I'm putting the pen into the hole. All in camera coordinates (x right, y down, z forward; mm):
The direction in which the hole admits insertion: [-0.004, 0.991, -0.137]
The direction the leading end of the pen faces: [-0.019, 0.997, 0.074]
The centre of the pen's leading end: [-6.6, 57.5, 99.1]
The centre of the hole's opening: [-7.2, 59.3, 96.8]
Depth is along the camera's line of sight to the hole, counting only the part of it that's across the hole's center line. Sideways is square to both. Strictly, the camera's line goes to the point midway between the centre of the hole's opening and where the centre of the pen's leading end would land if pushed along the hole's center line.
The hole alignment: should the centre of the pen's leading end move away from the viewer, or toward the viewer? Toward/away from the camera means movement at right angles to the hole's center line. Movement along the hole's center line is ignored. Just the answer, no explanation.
toward
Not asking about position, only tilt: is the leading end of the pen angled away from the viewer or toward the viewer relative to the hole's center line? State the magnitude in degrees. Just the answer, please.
away, 12 degrees
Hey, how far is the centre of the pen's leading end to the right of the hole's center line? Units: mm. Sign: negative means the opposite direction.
+0.7
